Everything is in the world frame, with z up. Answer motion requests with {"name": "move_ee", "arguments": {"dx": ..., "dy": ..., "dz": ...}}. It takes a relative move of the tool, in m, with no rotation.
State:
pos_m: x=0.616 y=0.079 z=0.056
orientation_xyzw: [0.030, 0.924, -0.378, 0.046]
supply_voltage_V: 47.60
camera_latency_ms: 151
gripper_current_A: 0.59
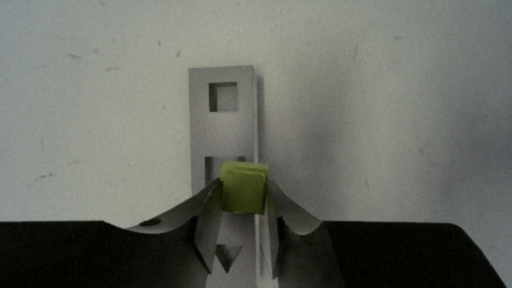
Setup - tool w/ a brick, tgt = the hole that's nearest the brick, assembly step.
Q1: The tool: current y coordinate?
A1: 0.079 m
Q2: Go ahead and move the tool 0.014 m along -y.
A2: {"name": "move_ee", "arguments": {"dx": 0.000, "dy": -0.014, "dz": 0.000}}
